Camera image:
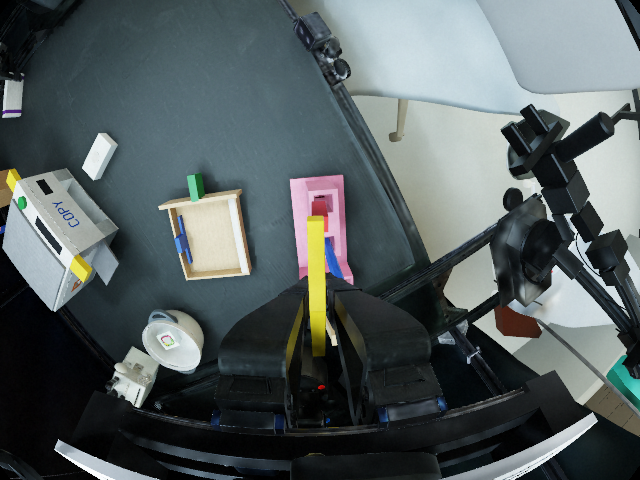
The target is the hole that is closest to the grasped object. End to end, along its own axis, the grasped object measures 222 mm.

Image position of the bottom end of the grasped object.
(318, 207)
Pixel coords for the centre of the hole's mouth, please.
(324, 204)
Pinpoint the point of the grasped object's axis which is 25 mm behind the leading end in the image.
(319, 213)
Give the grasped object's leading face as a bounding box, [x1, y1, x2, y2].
[311, 200, 325, 214]
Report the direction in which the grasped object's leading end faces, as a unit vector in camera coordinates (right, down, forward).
[-0.03, -0.37, 0.93]
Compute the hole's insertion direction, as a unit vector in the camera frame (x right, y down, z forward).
[-0.09, -0.34, 0.94]
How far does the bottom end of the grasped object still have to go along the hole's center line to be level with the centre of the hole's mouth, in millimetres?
Can't tell exactly from nearly end-on: about 0 to 32 mm. A look from the side would help.
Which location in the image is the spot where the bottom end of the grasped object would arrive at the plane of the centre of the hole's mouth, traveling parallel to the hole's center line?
(317, 204)
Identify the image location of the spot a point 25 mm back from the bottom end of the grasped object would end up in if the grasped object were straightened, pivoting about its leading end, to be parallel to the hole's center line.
(320, 213)
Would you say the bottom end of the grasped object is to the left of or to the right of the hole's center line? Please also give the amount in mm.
7.9 mm left
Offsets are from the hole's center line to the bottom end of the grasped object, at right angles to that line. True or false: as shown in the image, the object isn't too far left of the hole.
False
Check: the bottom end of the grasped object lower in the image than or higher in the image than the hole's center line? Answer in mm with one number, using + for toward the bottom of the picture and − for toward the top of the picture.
+0.4
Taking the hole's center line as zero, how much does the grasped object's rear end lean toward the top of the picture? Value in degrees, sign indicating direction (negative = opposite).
-1
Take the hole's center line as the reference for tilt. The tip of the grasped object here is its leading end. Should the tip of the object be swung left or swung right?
It should be swung left.
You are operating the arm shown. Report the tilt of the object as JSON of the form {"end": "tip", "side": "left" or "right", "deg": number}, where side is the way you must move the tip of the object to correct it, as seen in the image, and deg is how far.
{"end": "tip", "side": "left", "deg": 4}
